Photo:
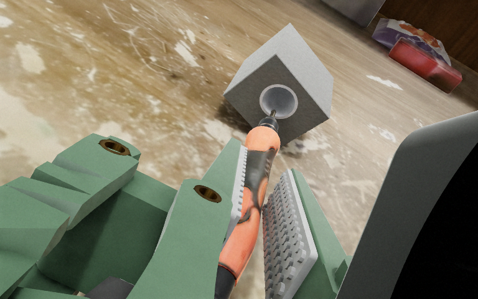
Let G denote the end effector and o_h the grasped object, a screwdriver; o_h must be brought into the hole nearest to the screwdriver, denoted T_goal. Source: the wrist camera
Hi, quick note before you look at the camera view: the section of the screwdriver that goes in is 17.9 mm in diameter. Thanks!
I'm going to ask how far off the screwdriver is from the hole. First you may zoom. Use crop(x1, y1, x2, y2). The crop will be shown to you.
crop(220, 60, 350, 190)
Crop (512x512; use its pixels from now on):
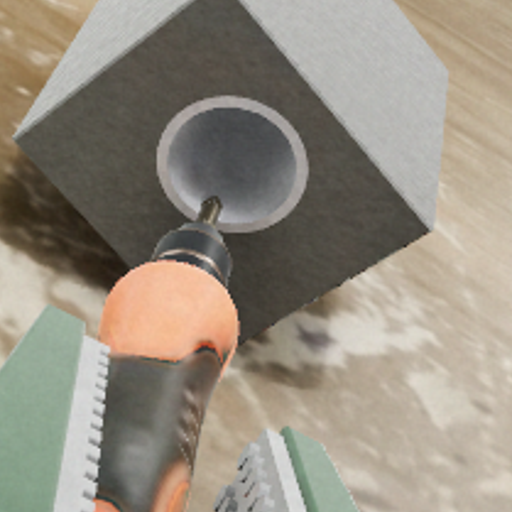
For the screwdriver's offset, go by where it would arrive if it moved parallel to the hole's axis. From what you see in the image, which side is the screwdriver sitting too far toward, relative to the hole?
The left
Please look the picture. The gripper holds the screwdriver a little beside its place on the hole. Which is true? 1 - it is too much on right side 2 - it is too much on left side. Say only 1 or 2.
2
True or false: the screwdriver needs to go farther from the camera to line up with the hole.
False
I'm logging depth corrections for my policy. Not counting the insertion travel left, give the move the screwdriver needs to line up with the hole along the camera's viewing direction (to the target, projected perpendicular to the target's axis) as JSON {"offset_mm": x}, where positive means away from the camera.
{"offset_mm": -4.1}
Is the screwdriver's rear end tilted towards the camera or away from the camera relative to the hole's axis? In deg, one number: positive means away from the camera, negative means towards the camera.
1.1
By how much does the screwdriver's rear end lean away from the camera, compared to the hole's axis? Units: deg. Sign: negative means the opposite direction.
1.1
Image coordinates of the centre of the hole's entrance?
(231, 166)
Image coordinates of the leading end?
(215, 197)
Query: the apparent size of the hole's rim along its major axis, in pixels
130 px
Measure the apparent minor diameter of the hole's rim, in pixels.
115 px
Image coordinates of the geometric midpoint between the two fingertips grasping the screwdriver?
(134, 478)
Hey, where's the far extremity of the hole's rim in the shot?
(212, 219)
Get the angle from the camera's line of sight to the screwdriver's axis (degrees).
31.2°
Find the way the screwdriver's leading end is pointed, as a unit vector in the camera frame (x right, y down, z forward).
[0.25, -0.58, 0.78]
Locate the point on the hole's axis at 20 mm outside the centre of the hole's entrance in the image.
(208, 233)
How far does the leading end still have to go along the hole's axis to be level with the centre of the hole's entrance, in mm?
2.9 mm
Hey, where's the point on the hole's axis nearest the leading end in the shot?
(228, 175)
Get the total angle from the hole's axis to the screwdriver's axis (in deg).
1.1°
